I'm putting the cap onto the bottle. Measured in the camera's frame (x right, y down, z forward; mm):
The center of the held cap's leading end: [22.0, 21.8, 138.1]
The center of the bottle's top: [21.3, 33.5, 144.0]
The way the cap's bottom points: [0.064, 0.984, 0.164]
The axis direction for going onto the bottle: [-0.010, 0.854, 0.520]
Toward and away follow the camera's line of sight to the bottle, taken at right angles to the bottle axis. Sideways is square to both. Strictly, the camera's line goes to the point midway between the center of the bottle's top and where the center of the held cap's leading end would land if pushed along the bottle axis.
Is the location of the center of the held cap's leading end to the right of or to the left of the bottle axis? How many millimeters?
Right, 0.3 mm
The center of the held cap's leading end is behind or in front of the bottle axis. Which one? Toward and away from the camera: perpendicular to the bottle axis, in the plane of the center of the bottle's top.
Behind
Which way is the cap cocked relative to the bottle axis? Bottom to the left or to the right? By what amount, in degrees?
Right, 9°
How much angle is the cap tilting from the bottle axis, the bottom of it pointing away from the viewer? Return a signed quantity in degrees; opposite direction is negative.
-21
